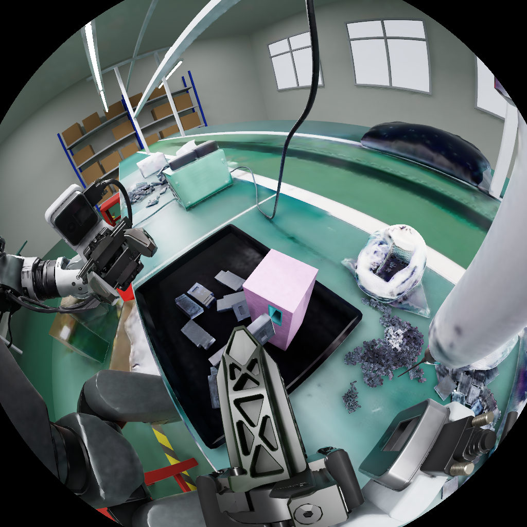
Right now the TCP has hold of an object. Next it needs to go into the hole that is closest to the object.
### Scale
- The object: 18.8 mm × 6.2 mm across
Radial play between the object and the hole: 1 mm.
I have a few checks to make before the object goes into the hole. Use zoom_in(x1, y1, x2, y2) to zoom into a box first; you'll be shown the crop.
zoom_in(190, 270, 330, 410)
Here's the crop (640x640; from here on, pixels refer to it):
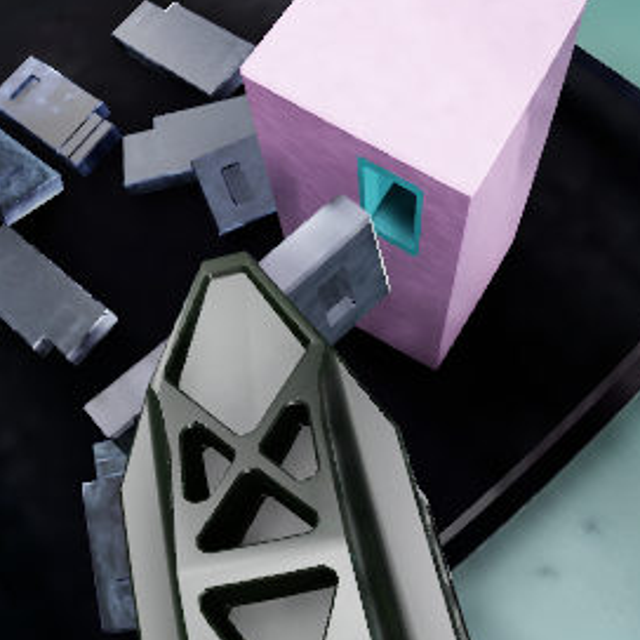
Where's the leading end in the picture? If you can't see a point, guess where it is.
[366, 244]
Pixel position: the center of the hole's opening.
[389, 210]
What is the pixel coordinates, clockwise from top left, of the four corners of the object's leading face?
[338, 191], [372, 216], [392, 291], [361, 267]
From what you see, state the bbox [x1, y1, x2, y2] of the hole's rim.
[363, 165, 416, 249]
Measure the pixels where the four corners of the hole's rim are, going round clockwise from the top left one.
[363, 165], [416, 194], [412, 249], [366, 224]
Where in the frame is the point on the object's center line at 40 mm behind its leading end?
[134, 443]
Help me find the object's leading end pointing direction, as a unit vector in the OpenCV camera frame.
[0.72, -0.54, 0.45]
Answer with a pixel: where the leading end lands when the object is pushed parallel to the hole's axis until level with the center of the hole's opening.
[395, 200]
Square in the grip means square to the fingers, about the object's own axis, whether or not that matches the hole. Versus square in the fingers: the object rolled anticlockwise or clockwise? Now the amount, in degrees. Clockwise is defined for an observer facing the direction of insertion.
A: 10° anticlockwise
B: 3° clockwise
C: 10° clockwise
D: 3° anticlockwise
D
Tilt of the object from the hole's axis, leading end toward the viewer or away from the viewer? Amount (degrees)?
Away, 1°
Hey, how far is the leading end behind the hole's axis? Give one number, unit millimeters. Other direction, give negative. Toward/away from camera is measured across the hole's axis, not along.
-4.6
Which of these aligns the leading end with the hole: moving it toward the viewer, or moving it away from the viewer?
Away
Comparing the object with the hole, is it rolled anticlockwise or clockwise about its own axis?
Anticlockwise
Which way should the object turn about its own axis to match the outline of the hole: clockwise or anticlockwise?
Clockwise
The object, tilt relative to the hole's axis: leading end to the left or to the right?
Right
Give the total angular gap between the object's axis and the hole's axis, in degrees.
14°
